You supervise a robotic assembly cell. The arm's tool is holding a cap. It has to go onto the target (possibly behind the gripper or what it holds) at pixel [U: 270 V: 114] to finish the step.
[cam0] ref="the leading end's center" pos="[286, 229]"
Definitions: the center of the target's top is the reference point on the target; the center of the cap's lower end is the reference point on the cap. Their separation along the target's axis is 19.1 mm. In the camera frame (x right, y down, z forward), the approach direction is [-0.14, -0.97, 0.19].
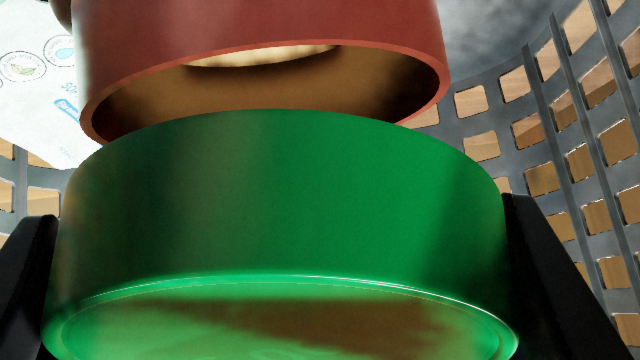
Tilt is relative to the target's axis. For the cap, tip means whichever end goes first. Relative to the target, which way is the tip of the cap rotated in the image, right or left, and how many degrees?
Right, 8.3 degrees
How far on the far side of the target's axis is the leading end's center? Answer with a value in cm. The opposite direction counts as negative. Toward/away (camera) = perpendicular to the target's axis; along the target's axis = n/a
0.06
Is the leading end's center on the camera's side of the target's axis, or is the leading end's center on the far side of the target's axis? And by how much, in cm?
far side, 0.06 cm
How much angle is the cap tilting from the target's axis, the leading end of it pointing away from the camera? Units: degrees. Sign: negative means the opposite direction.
18.0
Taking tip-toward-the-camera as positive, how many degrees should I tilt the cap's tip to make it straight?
18.0 degrees
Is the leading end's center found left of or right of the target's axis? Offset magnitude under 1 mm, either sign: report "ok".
ok
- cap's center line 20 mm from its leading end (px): [282, 355]
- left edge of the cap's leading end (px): [76, 230]
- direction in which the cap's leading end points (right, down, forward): [0.00, -0.87, 0.49]
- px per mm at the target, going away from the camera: 1.8
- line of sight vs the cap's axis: 65.2°
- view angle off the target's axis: 73.0°
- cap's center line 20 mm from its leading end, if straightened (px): [303, 358]
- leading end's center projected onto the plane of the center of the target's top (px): [271, 115]
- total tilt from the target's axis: 19.7°
